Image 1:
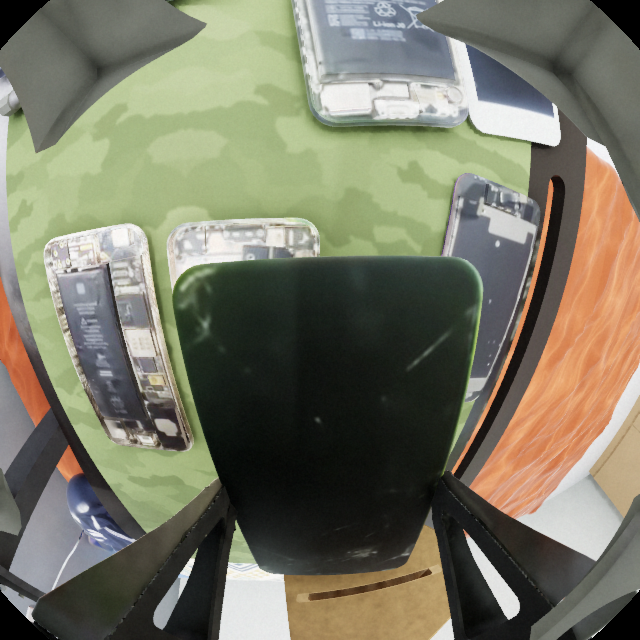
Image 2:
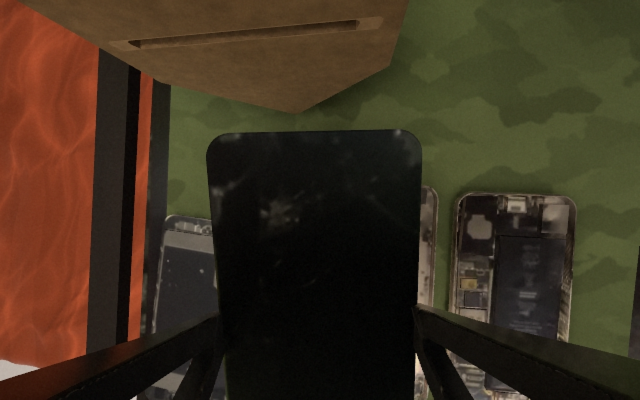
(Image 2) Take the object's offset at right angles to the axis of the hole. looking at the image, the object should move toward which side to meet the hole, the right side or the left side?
the left side
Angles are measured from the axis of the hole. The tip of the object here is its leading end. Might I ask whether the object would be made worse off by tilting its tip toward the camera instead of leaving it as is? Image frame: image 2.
Yes
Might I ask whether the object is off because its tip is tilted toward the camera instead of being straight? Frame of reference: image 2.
Yes
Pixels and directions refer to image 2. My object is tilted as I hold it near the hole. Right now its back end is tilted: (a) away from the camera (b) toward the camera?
a
